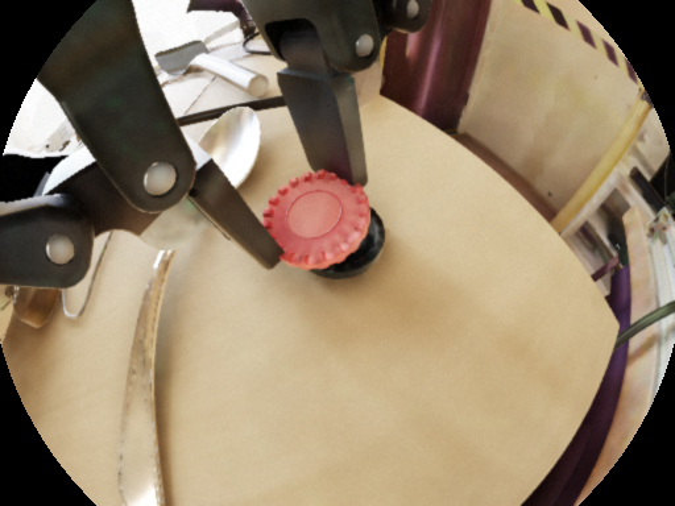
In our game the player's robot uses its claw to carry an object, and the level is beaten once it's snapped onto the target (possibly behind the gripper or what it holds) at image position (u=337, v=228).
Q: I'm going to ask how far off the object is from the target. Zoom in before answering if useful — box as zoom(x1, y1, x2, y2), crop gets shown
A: zoom(220, 130, 430, 340)
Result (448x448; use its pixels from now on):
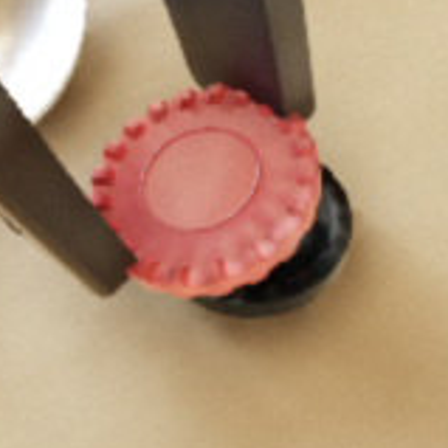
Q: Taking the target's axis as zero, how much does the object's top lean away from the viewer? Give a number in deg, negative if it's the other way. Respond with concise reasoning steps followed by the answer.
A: Lower end at (206, 192)
10 mm back along its center line: (185, 150)
If it were straight, that would be at (201, 141)
The difference has a component of 6.4 px toward the viewer
At about 5.69 px/mm, that's 6.4 / 5.69 = 1.1 mm
Its top leans asin(1.1 / 10) = 6° that way, so its lower end points away from the viewer
Final answer: -6
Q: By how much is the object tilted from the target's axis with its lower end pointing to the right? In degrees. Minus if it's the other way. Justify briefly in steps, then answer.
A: Lower end at (206, 192)
10 mm back along its center line: (185, 150)
If it were straight, that would be at (201, 141)
The difference has a component of 15.5 px to the left
At about 8.05 px/mm, that's 15.5 / 8.05 = 1.9 mm
Its top leans asin(1.9 / 10) = 11° that way, so its lower end points to the right
Final answer: 11
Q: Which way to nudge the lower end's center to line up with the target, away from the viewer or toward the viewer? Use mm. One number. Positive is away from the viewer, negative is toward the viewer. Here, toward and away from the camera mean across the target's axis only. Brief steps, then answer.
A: Lower end at (206, 192), target at (250, 210)
Gap along the axis ≈ 7.5 mm
Pushed straight on, it lands at (209, 223)
Its miss has a component of 11.4 px toward the viewer
Scale that way ≈ 5.25 px/mm
Offset = 11.4 / 5.25 = 2.2 mm
Final answer: 2.2
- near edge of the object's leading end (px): (212, 298)
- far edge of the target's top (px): (244, 137)
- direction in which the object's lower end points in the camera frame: [0.18, 0.41, 0.90]
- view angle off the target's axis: 37°
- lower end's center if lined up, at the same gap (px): (250, 178)
